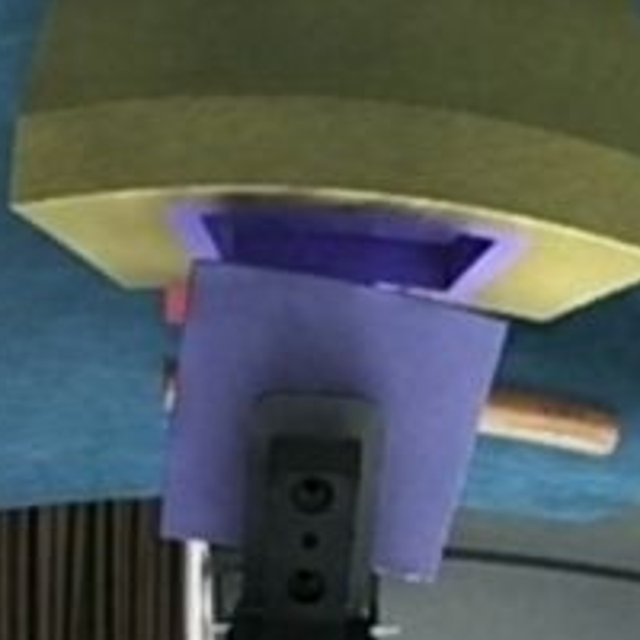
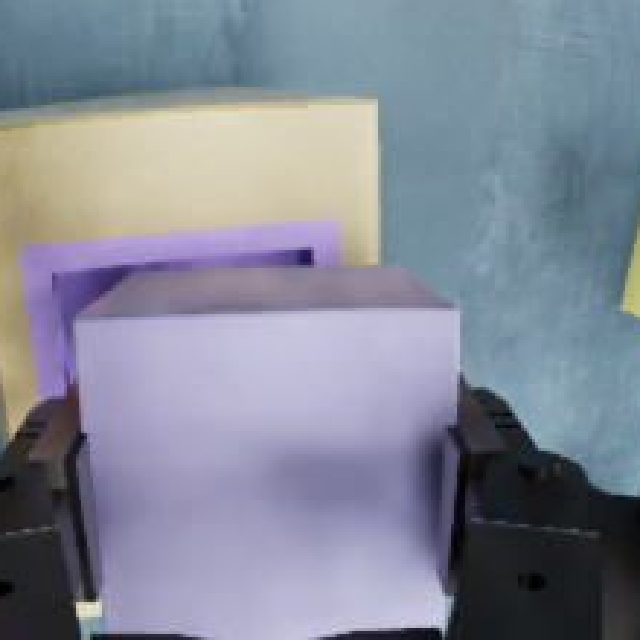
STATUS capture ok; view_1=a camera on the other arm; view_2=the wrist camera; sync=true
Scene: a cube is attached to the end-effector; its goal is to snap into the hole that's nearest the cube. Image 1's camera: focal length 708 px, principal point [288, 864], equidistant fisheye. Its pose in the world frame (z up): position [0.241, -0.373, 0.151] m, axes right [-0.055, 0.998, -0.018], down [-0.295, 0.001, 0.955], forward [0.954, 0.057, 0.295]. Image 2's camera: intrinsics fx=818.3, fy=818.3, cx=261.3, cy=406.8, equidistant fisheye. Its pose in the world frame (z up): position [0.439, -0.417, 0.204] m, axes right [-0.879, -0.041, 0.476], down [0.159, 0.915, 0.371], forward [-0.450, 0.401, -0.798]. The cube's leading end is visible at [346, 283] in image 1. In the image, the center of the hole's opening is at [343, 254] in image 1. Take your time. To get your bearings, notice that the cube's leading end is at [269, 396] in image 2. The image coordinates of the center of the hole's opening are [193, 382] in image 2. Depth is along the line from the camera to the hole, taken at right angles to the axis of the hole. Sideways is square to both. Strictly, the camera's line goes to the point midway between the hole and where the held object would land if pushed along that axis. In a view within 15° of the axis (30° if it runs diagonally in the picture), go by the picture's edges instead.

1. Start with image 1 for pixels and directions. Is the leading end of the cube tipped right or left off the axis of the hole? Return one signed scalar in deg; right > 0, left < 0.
7

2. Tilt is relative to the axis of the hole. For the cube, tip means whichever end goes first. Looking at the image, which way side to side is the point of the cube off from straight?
Right
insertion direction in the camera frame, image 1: [0.06, -0.83, -0.56]
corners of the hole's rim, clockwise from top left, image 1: [198, 215], [497, 240], [446, 292], [230, 275]
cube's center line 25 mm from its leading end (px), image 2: [269, 437]

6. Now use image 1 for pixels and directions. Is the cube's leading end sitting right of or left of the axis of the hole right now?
right

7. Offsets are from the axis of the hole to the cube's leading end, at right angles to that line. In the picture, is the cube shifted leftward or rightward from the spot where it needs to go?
It's shifted rightward.
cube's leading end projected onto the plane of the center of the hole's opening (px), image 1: [350, 237]
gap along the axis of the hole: 10 mm
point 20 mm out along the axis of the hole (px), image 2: [207, 421]
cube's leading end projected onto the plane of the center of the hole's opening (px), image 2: [259, 378]
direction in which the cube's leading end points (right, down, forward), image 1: [0.17, -0.68, -0.71]

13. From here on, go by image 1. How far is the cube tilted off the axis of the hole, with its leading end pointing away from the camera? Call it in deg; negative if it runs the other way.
-12

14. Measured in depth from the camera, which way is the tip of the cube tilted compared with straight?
Toward the camera
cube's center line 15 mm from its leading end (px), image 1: [331, 355]

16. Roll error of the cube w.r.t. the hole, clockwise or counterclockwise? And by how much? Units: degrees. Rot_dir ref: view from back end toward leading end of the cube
2 deg clockwise
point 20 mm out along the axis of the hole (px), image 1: [337, 341]

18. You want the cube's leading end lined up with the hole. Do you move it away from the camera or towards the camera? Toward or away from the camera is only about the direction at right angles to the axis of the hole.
away

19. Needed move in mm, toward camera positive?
-14 mm

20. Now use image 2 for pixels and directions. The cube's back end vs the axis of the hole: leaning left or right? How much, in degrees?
9 deg left

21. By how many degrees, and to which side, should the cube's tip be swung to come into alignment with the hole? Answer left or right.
9 degrees, left
